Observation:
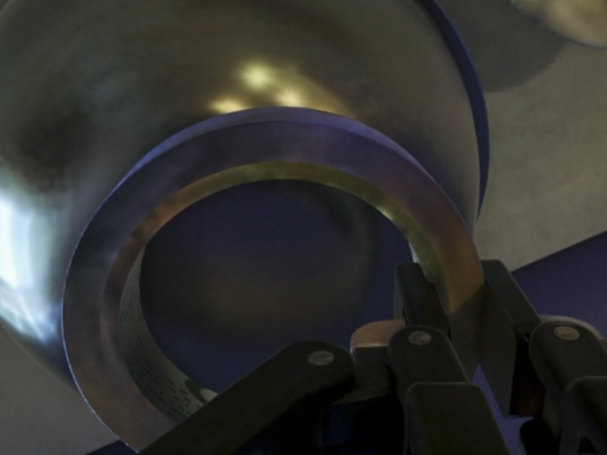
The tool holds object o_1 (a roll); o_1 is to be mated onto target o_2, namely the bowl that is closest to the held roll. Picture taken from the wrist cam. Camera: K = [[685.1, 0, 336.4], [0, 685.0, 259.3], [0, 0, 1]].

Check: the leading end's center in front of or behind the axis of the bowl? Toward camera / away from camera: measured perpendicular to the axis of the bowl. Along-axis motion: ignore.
In front
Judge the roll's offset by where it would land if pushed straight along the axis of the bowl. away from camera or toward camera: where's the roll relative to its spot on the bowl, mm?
toward camera, 16 mm
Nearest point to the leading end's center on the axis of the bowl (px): (220, 339)
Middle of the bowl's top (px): (222, 314)
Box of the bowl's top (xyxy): [58, 173, 375, 422]
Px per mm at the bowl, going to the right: 3.6
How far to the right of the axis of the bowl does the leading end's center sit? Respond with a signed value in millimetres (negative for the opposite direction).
15
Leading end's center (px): (278, 291)
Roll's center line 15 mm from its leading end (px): (276, 316)
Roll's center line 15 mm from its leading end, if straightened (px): (281, 328)
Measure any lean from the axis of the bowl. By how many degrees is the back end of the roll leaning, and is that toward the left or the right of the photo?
5°, toward the left.
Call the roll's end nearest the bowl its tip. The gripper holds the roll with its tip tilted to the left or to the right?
The tip is tilted to the right.
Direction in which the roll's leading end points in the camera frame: [-0.03, -0.36, 0.93]
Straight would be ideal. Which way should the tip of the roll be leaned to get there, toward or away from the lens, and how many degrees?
Toward the lens, 13°
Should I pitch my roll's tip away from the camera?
No.
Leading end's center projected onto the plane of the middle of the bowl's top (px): (277, 267)
